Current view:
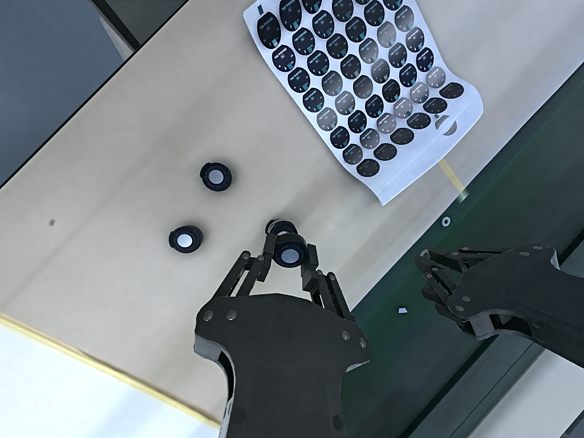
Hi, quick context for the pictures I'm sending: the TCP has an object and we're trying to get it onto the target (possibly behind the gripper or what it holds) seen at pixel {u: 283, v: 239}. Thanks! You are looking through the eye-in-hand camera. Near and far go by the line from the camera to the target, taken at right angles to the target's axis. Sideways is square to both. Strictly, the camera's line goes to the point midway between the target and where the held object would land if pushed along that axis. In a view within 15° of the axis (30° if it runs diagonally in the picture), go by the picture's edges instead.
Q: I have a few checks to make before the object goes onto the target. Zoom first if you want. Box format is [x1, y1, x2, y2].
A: [240, 210, 340, 310]
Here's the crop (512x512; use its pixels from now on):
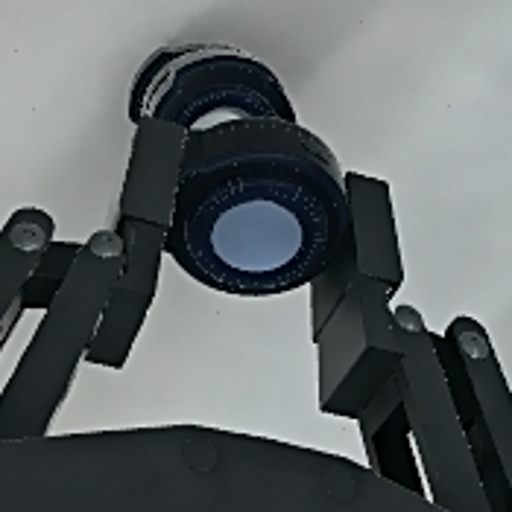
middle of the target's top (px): (221, 148)
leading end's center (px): (249, 187)
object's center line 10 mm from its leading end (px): (250, 227)
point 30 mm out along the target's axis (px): (247, 198)
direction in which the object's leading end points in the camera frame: [-0.03, -0.47, 0.88]
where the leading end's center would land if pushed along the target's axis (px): (231, 155)
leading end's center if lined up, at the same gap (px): (237, 180)

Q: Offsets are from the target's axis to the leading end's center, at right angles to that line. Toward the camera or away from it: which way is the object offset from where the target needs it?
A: Away

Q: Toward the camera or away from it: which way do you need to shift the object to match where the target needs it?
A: Toward

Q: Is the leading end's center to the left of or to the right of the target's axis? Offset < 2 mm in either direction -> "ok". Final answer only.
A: ok

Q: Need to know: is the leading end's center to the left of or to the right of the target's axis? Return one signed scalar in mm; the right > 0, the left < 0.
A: 1.2

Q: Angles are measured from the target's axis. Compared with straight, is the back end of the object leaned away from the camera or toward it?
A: Away from the camera

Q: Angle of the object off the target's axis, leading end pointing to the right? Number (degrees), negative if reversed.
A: 16

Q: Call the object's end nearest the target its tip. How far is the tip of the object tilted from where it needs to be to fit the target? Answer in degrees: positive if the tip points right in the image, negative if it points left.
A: +16°
